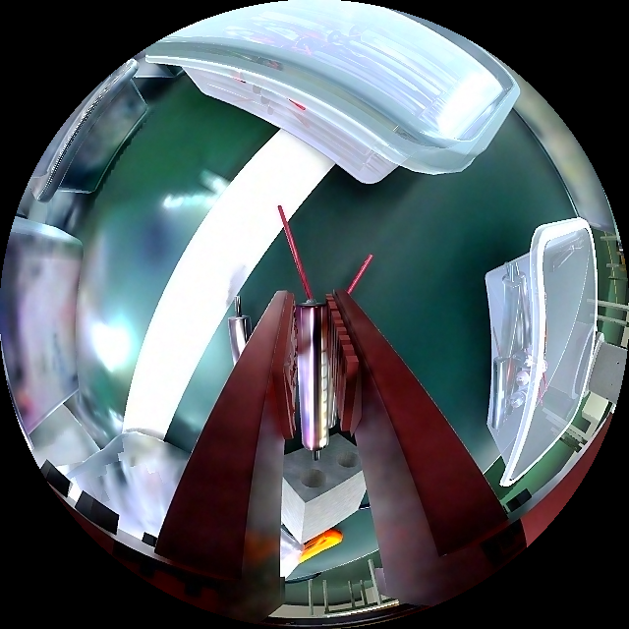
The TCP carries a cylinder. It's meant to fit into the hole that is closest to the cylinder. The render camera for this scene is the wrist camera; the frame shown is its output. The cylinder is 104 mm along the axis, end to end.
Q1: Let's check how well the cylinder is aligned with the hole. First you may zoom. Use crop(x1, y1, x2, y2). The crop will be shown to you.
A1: crop(240, 380, 360, 500)
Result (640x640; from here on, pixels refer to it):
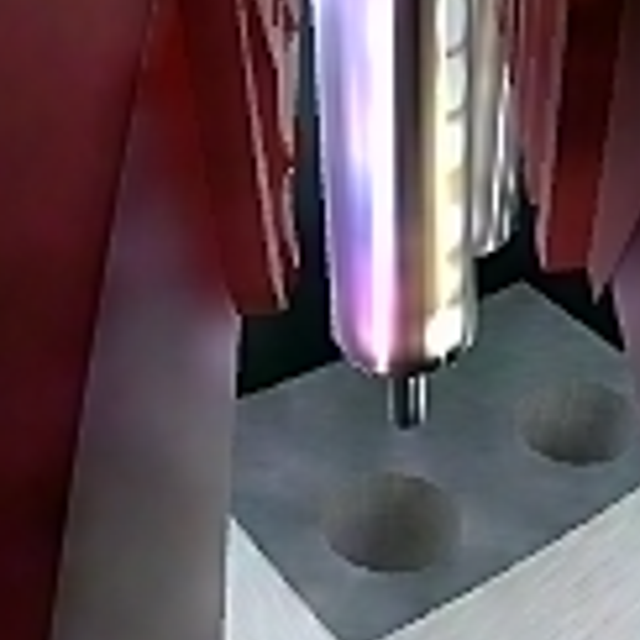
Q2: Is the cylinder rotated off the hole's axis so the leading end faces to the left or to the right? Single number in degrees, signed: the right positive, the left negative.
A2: 6
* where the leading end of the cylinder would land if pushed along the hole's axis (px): (396, 502)
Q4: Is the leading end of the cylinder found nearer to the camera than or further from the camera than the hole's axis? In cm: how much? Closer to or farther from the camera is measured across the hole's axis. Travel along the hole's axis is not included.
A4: 0.2 cm further
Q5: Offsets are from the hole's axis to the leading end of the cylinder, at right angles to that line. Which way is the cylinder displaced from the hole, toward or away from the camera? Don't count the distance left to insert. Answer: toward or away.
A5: away
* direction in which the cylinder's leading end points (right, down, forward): [0.03, 0.99, 0.14]
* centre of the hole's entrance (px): (390, 521)
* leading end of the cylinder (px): (406, 419)
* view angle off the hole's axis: 38 degrees
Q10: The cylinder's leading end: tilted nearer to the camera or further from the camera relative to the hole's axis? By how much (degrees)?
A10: 0 degrees
